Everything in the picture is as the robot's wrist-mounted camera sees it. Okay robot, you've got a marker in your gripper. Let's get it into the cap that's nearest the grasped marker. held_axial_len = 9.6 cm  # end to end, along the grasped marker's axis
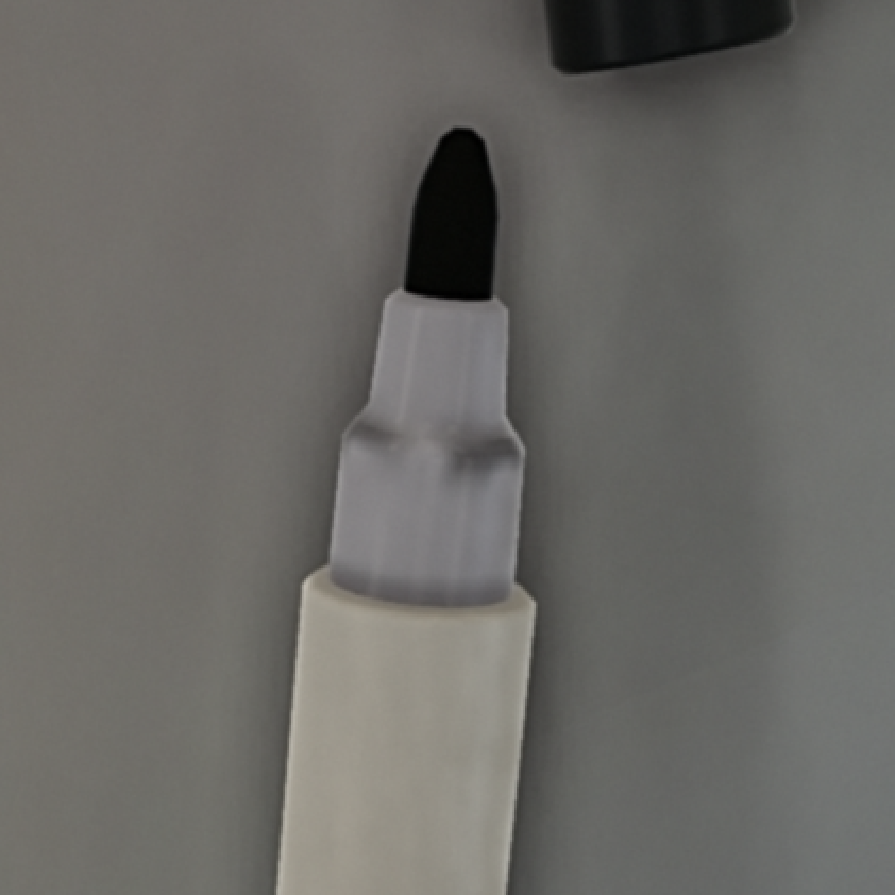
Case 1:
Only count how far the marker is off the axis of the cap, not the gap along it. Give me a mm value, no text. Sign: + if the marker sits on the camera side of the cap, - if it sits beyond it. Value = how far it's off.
3.0
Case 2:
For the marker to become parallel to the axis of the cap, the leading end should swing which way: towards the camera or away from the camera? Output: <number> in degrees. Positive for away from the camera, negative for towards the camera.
0
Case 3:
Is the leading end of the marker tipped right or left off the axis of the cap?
right
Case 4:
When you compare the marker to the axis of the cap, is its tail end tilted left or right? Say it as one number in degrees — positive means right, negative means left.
-15
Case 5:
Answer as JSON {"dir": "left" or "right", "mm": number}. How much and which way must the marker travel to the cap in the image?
{"dir": "right", "mm": 9.4}
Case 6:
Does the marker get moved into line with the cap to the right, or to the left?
right
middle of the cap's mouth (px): (673, 52)
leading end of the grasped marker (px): (463, 127)
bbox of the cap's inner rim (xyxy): [572, 33, 776, 72]
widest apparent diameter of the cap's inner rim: 208 px
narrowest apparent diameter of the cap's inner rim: 9 px
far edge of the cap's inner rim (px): (669, 49)
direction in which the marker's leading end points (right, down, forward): [0.09, -0.92, -0.38]
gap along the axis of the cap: 1.3 mm
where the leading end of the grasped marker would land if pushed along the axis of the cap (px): (458, 95)
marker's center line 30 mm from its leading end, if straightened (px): (566, 786)
